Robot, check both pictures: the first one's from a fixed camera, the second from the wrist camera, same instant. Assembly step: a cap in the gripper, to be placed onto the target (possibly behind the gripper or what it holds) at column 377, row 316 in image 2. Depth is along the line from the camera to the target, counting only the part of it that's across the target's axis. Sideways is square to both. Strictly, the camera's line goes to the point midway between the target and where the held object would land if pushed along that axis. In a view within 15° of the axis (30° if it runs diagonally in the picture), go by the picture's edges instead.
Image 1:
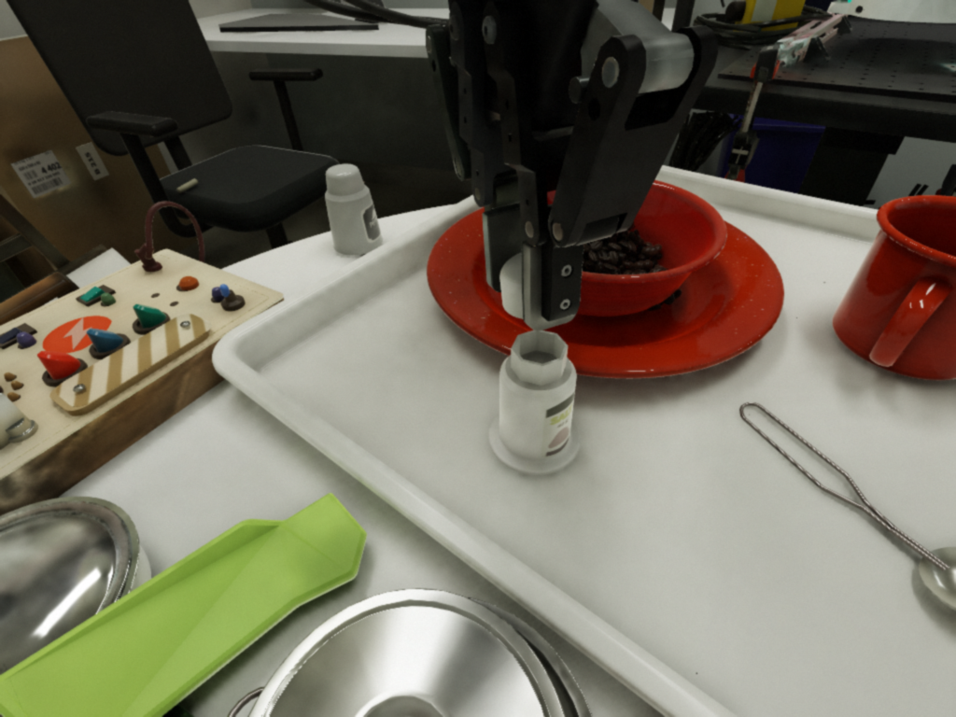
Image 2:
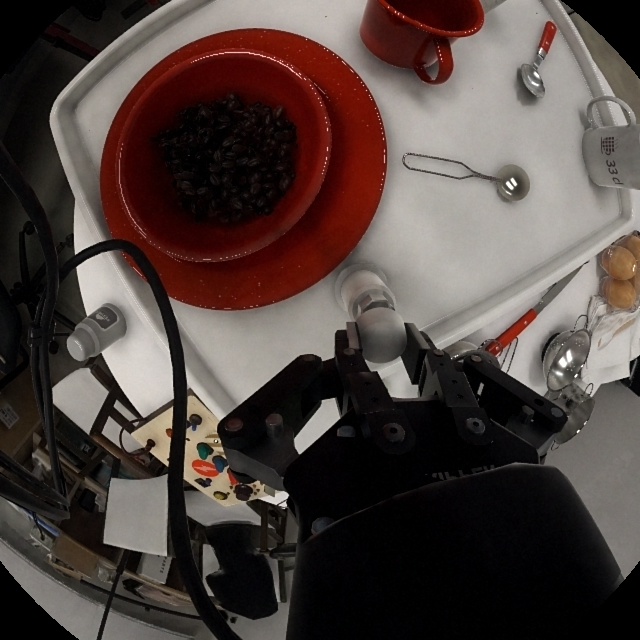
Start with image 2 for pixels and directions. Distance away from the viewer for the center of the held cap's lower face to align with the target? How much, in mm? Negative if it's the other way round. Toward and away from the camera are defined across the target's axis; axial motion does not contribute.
3.4

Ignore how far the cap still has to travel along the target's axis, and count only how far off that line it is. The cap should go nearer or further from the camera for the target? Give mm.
Further, 3.4 mm.

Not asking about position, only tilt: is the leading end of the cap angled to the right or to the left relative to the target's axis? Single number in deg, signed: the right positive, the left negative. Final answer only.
9

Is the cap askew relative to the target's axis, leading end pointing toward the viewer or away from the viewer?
Toward

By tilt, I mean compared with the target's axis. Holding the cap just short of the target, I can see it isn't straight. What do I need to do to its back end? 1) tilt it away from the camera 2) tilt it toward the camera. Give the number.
2
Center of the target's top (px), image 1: (539, 346)
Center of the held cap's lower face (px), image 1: (538, 296)
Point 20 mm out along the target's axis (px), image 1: (541, 312)
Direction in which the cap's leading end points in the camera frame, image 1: [0.22, 0.73, 0.65]
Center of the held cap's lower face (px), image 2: (379, 330)
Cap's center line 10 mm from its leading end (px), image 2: (381, 339)
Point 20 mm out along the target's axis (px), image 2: (384, 328)
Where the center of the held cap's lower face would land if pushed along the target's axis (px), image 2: (370, 315)
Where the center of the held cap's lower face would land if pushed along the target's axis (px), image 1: (536, 340)
